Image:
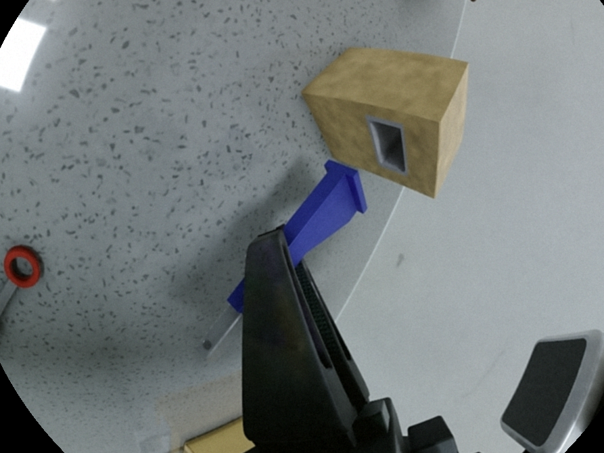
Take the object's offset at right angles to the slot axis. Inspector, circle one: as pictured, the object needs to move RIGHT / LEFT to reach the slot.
Right
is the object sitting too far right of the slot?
no
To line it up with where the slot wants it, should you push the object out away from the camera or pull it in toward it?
Pull in
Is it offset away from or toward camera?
Away
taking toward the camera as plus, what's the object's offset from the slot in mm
-3.5 mm
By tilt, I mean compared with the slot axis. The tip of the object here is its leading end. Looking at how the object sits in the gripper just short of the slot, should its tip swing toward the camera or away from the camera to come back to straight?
Its tip should swing 3° toward the camera.
